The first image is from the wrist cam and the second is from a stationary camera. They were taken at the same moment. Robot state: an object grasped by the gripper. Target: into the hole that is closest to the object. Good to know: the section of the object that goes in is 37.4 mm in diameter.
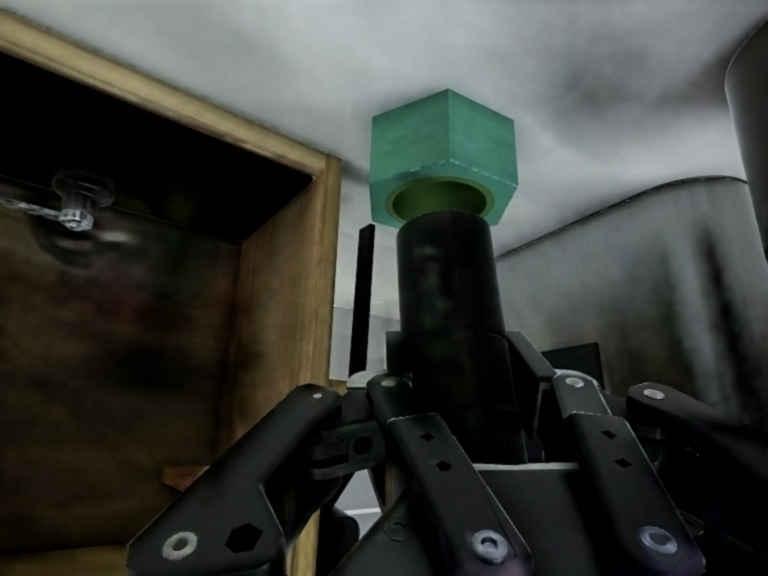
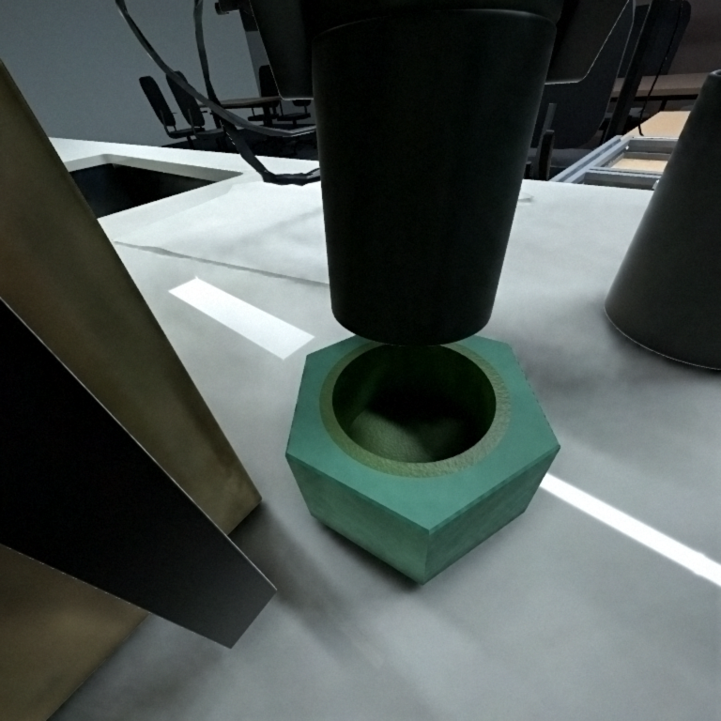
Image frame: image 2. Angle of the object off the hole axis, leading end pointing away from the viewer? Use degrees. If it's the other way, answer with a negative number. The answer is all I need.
-6.5

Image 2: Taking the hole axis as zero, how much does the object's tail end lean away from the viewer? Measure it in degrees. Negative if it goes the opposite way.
6.5

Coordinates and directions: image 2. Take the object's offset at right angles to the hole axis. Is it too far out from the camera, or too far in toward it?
Too far out from the camera, 11 mm.

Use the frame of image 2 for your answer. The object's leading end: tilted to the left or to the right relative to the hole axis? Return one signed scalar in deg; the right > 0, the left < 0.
-2.8

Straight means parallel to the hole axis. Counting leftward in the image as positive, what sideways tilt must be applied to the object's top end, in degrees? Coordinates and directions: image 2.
2.8°

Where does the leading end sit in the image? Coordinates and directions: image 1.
(442, 235)

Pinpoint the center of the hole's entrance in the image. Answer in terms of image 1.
(438, 206)

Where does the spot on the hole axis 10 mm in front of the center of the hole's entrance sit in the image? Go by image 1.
(439, 226)

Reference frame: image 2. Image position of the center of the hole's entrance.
(411, 391)

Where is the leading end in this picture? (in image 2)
(409, 305)

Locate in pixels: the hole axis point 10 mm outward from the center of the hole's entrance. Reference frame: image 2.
(411, 362)

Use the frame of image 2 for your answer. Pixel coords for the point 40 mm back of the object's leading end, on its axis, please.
(423, 92)

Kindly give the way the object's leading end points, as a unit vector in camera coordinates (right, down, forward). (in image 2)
[0.03, 0.81, 0.58]

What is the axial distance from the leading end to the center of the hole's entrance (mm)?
19 mm

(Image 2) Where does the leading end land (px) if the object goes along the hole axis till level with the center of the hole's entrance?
(408, 363)

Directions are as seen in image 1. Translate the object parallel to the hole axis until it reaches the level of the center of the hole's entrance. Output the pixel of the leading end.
(442, 193)
